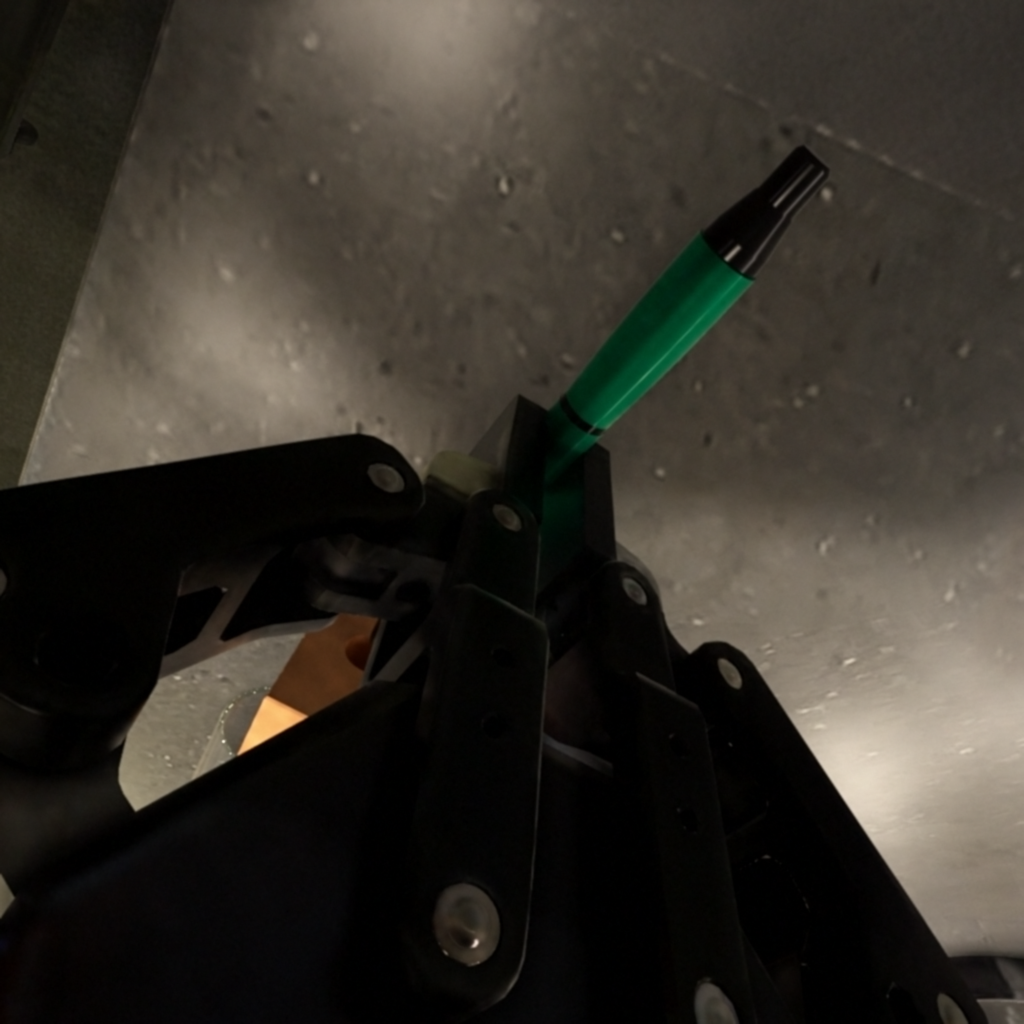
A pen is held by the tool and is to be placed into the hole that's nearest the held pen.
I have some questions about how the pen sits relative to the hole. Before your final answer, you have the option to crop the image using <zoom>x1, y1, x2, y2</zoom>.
<zoom>340, 580, 440, 680</zoom>
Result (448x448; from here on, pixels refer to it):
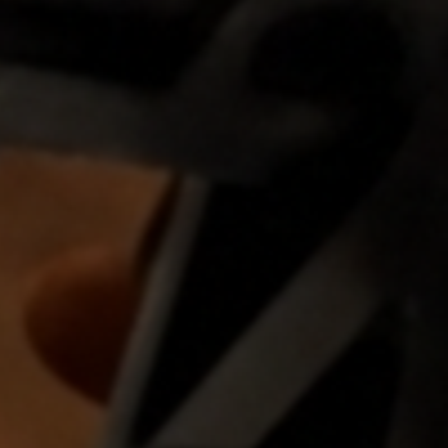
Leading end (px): [157, 275]
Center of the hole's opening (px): [114, 330]
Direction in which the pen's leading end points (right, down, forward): [-0.55, 0.59, 0.59]
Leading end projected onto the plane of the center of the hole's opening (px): [142, 300]
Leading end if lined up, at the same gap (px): [129, 304]
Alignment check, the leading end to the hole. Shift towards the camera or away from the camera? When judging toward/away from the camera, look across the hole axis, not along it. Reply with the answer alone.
Towards
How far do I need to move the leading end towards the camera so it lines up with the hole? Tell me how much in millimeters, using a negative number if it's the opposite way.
2.8
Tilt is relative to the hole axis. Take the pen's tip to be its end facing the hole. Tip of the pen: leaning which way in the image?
Left
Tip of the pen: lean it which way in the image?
Right
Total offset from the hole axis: 2.9 mm
